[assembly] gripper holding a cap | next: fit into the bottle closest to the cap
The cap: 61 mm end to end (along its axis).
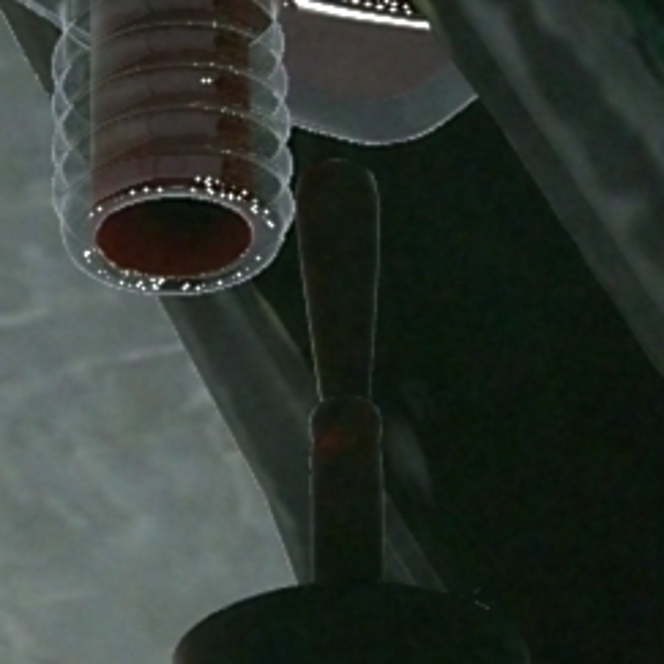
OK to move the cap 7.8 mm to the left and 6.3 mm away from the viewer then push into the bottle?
No. Tilt the cap's rear end 2 deg away from the viewer, pivoting on its leading end. Then make that move, and slide it straight in.
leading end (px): (336, 174)
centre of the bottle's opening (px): (173, 239)
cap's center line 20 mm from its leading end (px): (344, 555)
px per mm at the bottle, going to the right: 20.6
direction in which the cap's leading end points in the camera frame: [-0.02, -0.81, 0.59]
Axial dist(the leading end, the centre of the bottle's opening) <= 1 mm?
yes
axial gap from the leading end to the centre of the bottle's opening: 0.4 mm
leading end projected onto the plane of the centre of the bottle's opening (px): (336, 167)
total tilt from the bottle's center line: 2 deg
